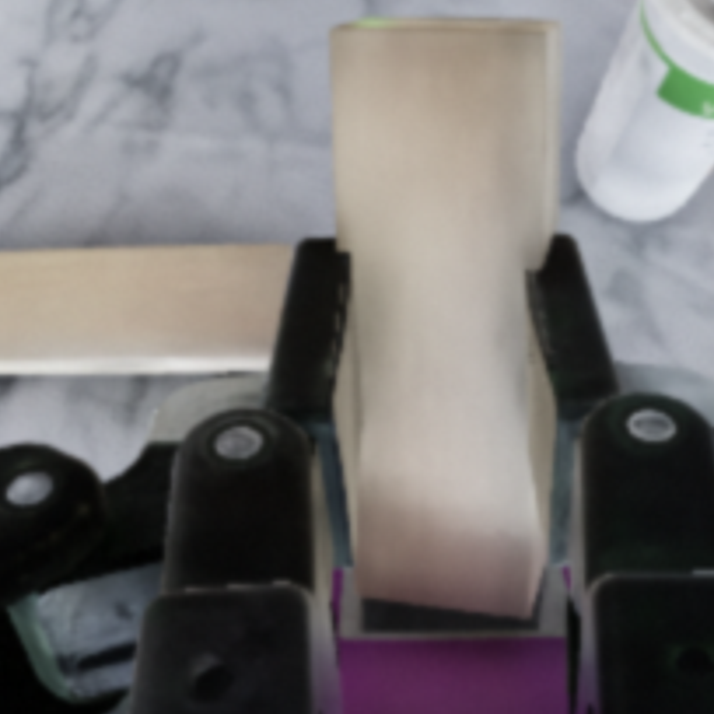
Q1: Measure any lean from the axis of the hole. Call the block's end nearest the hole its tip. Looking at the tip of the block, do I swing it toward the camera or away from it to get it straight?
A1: Toward
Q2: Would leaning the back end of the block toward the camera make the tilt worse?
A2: Yes
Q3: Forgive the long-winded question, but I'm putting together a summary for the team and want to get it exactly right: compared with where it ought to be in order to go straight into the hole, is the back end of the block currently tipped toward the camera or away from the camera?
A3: Toward
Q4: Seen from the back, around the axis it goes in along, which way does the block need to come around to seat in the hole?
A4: Counterclockwise
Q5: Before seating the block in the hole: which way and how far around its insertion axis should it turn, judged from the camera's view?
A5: counterclockwise 16°
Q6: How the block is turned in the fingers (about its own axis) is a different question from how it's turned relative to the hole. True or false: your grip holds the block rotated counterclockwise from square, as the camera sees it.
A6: False
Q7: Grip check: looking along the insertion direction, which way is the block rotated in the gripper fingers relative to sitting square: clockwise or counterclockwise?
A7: Clockwise
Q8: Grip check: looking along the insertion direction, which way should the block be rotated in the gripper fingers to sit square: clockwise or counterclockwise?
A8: Counterclockwise
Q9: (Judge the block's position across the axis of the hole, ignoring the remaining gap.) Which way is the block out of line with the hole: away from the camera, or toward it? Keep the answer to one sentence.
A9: It is out of line toward the camera.
